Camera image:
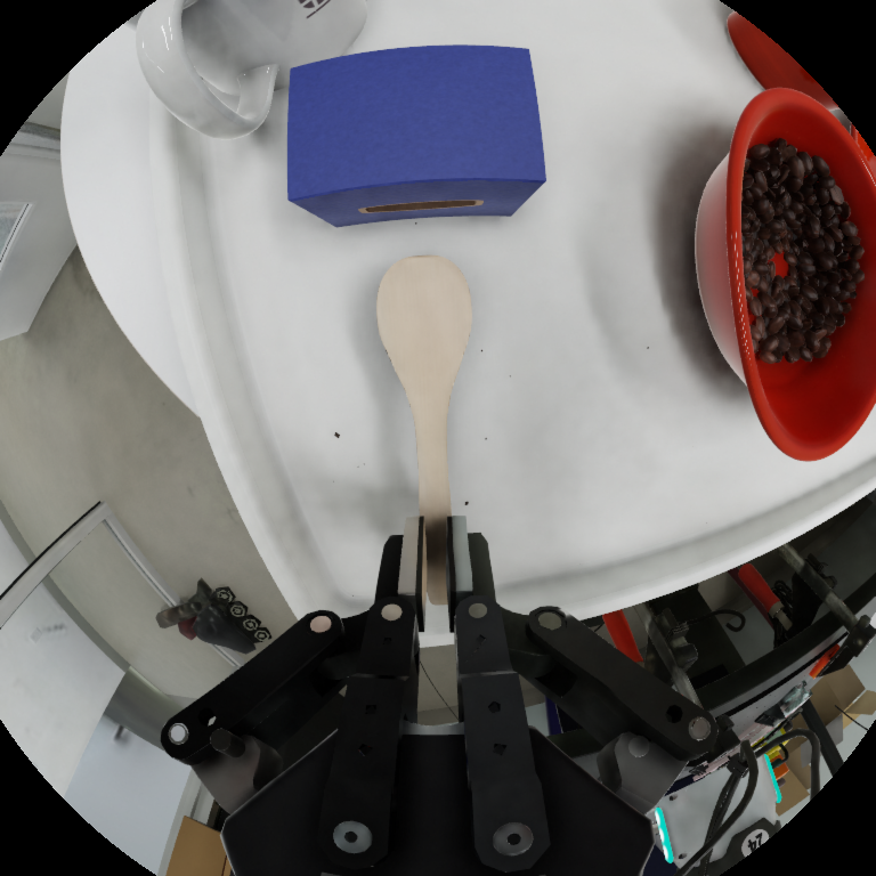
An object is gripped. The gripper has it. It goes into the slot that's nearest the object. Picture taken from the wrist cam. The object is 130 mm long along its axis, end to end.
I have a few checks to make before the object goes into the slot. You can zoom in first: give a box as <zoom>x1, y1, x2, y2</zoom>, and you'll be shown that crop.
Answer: <zoom>230, 140, 650, 560</zoom>
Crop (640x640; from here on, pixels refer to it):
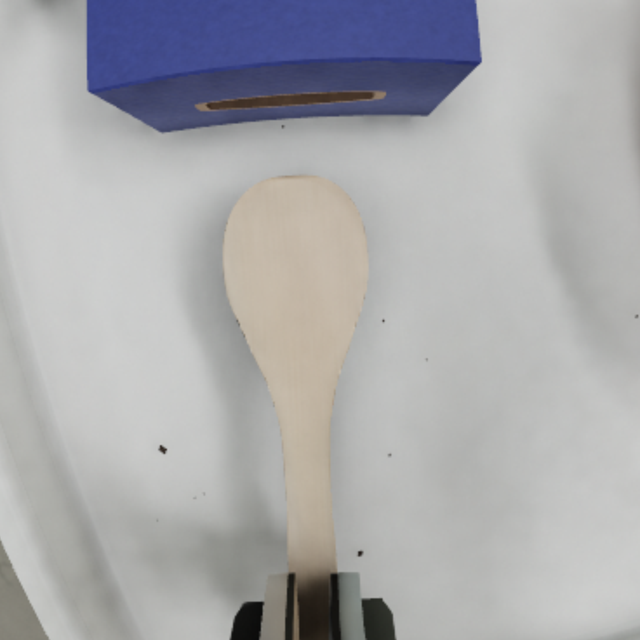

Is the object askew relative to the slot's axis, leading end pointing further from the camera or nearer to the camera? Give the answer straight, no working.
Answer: Further

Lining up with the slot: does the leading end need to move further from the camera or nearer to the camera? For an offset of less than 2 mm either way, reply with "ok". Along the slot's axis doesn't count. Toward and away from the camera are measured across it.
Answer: Further

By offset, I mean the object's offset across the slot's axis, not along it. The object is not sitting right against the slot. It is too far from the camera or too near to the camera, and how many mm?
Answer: Too near to the camera, by 4.6 mm.

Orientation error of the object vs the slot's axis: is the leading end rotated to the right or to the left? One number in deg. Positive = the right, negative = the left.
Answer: 0
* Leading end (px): (291, 175)
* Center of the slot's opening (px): (290, 100)
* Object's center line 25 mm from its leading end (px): (297, 293)
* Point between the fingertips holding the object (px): (315, 599)
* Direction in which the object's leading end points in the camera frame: [-0.05, -0.96, -0.27]
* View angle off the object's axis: 76°
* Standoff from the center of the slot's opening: 17.7 mm
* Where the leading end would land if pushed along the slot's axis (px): (286, 95)
